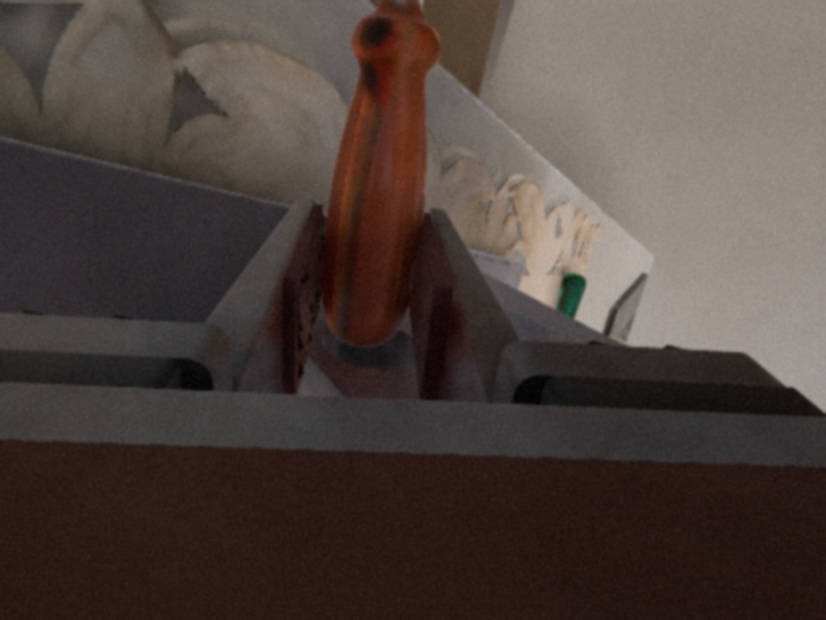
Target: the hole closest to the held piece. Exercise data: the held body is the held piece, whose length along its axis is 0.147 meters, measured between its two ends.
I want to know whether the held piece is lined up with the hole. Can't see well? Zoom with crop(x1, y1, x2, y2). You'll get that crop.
crop(80, 50, 550, 520)
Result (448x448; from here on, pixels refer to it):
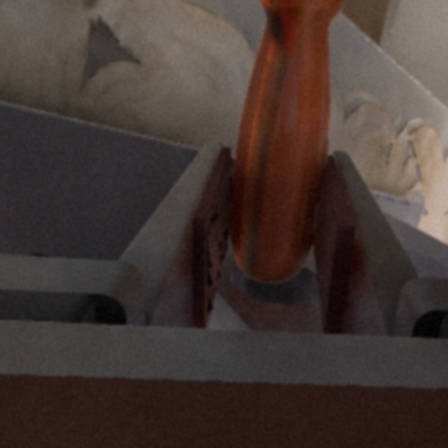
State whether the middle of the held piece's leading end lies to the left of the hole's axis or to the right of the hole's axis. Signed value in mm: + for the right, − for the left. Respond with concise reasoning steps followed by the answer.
Leading end at x=267, y=275, hole at x=280, y=281
Gap along the axis ≈ 1.9 mm
Pushed straight in, it lands at x=266, y=282
Its miss has a component of 13.2 px to the left
Scale that way ≈ 4.13 px/mm
Offset = 13.2 / 4.13 = 3.2 mm
=> -3.2
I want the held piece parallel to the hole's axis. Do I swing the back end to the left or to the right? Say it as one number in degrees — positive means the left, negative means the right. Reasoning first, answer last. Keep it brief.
Leading end at x=267, y=275
50 mm back along its center line: x=294, y=55
If it were straight, that would be at x=296, y=55
The difference has a component of 2.5 px to the left
At about 4.96 px/mm, that's 2.5 / 4.96 = 0.5 mm
Its back end leans asin(0.5 / 50) = 1° that way, so its leading end points to the right
=> -1
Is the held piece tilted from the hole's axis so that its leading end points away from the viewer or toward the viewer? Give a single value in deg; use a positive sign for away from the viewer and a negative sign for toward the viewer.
2
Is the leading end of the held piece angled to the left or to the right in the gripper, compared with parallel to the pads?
left
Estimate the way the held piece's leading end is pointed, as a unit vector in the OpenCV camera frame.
[-0.15, 0.91, 0.39]
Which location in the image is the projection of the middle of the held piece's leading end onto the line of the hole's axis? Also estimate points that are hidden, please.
x=281, y=274
